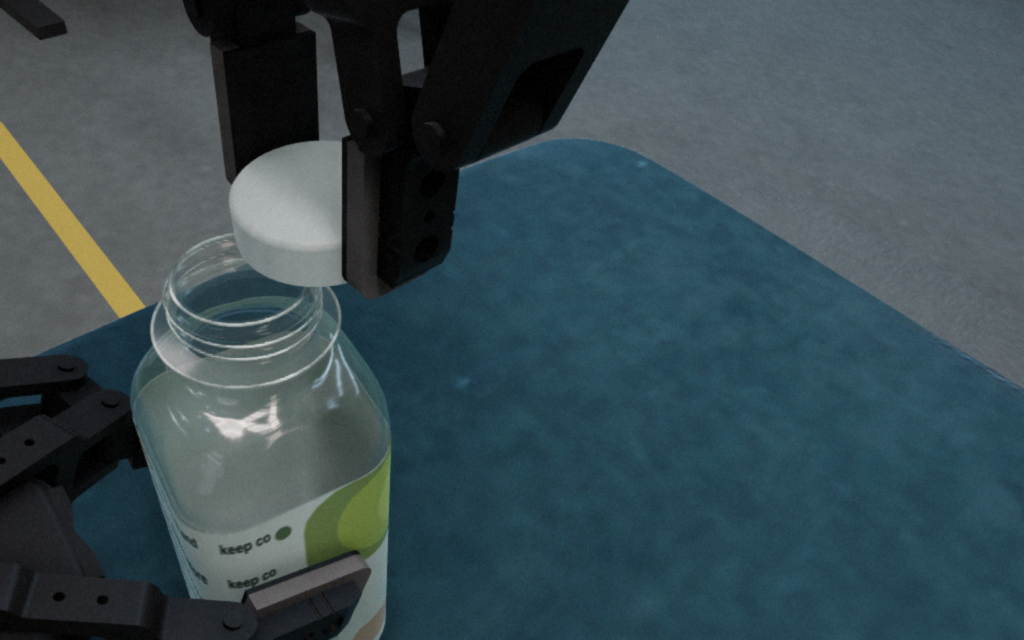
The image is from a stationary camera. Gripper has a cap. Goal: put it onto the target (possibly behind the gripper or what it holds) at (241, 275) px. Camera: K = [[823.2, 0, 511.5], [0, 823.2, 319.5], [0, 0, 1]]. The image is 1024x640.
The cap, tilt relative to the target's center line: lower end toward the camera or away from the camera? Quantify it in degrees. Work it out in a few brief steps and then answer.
Lower end at (323,228)
10 mm back along its center line: (318,194)
If it were straight, that would be at (321,193)
The difference has a component of 0.7 px toward the camera
At about 2.7 px/mm, that's 0.7 / 2.7 = 0.3 mm
Its upper end leans asin(0.3 / 10) = 2° that way, so its lower end points away from the camera
Answer: 2 deg away
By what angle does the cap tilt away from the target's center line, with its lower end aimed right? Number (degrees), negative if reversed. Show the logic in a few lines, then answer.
Lower end at (323,228)
10 mm back along its center line: (318,194)
If it were straight, that would be at (321,193)
The difference has a component of 2.8 px left
At about 4.57 px/mm, that's 2.8 / 4.57 = 0.6 mm
Its upper end leans asin(0.6 / 10) = 3° that way, so its lower end points right
Answer: 3
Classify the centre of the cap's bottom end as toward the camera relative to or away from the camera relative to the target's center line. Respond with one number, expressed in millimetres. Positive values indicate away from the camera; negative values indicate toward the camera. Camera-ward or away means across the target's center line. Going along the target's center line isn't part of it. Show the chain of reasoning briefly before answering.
Lower end at (323,228), target at (241,275)
Gap along the axis ≈ 8.7 mm
Pushed straight on, it lands at (324,257)
Its miss has a component of 12.3 px away from the camera
Scale that way ≈ 2.81 px/mm
Offset = 12.3 / 2.81 = 4.4 mm
Answer: 4.4
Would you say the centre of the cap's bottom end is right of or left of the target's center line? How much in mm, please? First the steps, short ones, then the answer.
Lower end at (323,228), target at (241,275)
Gap along the axis ≈ 8.7 mm
Pushed straight on, it lands at (324,257)
Its miss has a component of 84.0 px right
Scale that way ≈ 4.41 px/mm
Offset = 84.0 / 4.41 = 19.0 mm
Answer: 19.0 mm right
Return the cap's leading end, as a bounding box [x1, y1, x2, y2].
[236, 177, 407, 287]
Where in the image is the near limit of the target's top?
(244,325)
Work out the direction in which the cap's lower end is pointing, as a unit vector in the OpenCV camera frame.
[-0.07, 0.68, 0.73]
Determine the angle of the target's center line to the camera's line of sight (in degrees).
49
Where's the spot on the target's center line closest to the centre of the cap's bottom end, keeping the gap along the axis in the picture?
(237,246)
